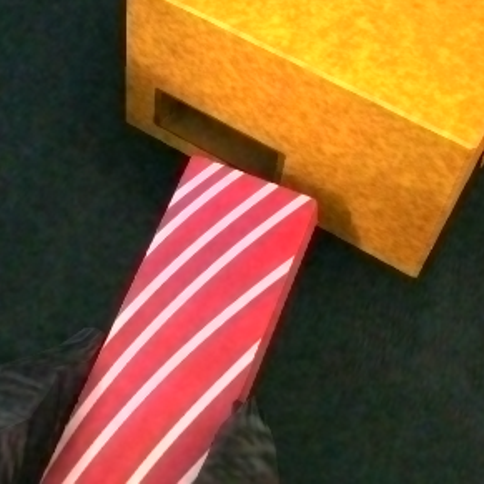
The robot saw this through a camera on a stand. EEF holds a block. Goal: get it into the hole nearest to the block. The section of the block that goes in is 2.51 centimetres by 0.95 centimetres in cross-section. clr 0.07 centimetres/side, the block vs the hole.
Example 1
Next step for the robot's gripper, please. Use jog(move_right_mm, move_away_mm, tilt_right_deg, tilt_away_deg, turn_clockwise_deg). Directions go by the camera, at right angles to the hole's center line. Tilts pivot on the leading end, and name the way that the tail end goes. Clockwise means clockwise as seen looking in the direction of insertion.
jog(-11.3, 6.2, -11, -10, 4)

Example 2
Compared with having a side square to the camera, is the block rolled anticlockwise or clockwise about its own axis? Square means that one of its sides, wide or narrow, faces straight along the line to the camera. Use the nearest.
Anticlockwise

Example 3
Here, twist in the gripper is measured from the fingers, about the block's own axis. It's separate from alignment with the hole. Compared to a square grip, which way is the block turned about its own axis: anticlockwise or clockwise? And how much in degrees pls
3° clockwise

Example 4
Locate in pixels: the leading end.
(256, 184)

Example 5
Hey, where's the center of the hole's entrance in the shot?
(216, 138)

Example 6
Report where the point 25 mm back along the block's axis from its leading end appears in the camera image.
(203, 306)

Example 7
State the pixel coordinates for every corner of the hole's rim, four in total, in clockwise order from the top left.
(161, 91), (278, 153), (272, 185), (159, 125)

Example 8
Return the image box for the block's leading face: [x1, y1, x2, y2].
[192, 151, 319, 216]

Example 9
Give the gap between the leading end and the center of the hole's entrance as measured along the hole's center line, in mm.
6.8

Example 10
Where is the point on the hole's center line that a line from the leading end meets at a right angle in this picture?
(198, 162)

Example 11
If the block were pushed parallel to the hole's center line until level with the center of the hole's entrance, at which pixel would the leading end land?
(273, 159)
